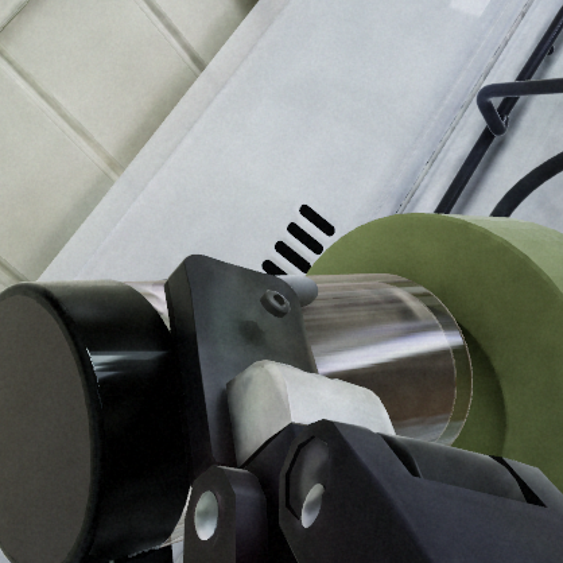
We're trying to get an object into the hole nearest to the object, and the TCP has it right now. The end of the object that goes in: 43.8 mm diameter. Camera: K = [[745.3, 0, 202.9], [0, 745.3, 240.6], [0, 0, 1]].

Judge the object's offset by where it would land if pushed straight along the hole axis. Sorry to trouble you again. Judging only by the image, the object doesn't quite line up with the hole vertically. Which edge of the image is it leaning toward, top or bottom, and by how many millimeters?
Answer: Top, 8.8 mm
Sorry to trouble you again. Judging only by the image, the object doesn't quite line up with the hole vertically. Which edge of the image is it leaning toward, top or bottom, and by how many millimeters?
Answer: Top, 8.8 mm
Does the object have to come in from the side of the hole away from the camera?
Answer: No
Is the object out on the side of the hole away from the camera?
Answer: No
